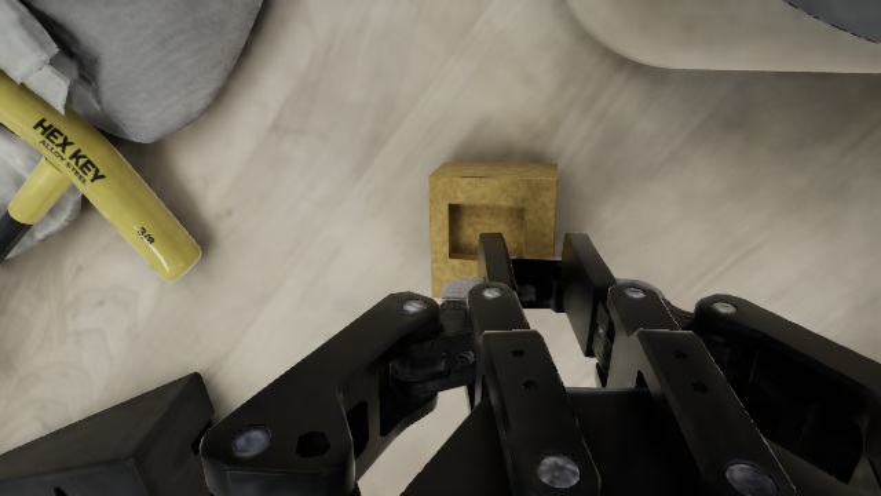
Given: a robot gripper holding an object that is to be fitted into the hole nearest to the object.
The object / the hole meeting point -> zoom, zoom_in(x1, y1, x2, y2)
zoom_in(380, 110, 640, 370)
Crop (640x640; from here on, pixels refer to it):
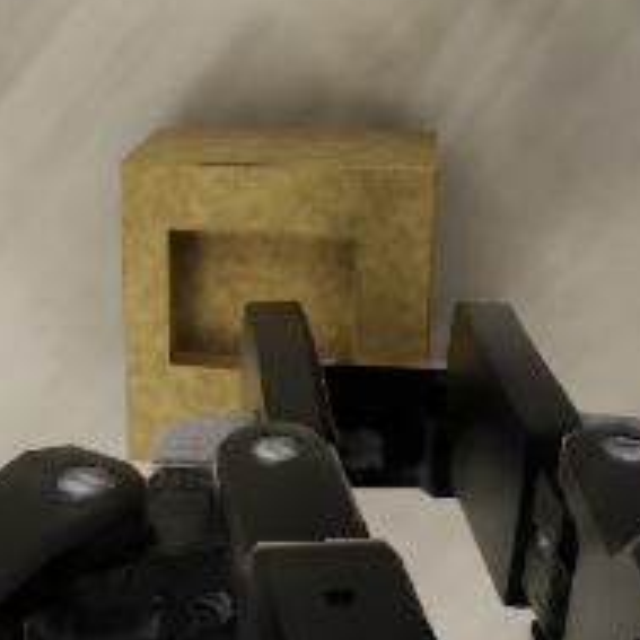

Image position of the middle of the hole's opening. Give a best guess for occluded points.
(260, 302)

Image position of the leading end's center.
(361, 423)

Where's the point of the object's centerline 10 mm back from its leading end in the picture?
(375, 438)

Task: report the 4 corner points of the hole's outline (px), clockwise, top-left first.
(167, 228), (357, 233), (353, 375), (169, 366)

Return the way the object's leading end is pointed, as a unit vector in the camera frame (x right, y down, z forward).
[-0.02, -0.12, 0.99]

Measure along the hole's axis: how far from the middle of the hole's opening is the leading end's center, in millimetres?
14.0 mm

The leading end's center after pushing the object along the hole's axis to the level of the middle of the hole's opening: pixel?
(366, 387)

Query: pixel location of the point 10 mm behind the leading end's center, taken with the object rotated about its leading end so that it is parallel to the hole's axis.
(357, 453)

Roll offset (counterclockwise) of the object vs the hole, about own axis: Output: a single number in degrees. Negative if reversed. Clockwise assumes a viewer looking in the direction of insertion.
-0.8

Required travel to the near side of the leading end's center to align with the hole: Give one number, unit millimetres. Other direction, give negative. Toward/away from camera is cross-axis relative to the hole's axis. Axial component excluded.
8.4

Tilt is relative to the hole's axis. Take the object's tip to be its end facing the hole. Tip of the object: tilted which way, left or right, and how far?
9.4° to the left

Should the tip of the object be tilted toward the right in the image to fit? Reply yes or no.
yes

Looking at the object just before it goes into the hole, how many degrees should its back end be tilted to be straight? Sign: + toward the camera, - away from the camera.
-14.1°
